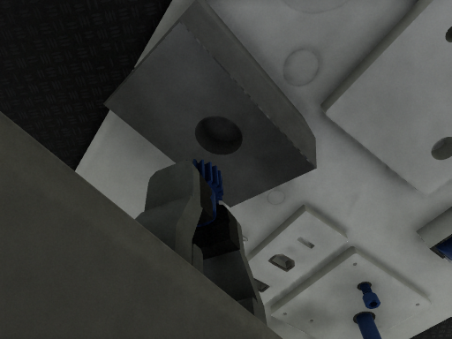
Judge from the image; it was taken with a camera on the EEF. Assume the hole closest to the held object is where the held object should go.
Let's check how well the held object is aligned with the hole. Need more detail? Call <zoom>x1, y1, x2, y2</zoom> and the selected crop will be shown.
<zoom>100, 70, 270, 240</zoom>
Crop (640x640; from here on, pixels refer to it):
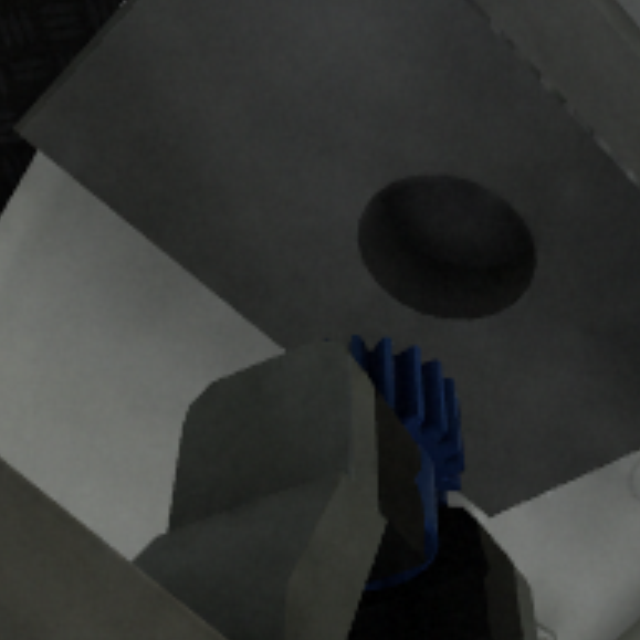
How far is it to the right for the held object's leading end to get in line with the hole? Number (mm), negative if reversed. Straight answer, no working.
3.6
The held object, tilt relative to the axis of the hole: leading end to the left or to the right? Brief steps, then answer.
Leading end at (361, 404)
10 mm back along its center line: (362, 472)
If it were straight, that would be at (337, 470)
The difference has a component of 24.1 px to the right
At about 9.28 px/mm, that's 24.1 / 9.28 = 2.6 mm
Its tail end leans asin(2.6 / 10) = 15° that way, so its leading end points to the left
Answer: left
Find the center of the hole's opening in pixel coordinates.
(445, 251)
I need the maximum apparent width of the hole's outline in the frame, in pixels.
182 px
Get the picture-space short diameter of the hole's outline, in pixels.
139 px
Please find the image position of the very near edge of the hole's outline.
(471, 181)
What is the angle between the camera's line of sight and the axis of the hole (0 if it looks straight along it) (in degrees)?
40°
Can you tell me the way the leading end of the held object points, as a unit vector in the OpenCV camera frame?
[-0.08, -0.72, 0.69]
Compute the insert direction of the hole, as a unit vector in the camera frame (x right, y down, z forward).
[0.19, -0.69, 0.70]
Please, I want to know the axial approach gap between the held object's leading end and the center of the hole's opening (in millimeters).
32.7 mm
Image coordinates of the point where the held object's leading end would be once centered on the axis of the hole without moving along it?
(387, 424)
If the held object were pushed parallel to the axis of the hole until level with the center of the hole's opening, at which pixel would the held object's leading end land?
(424, 232)
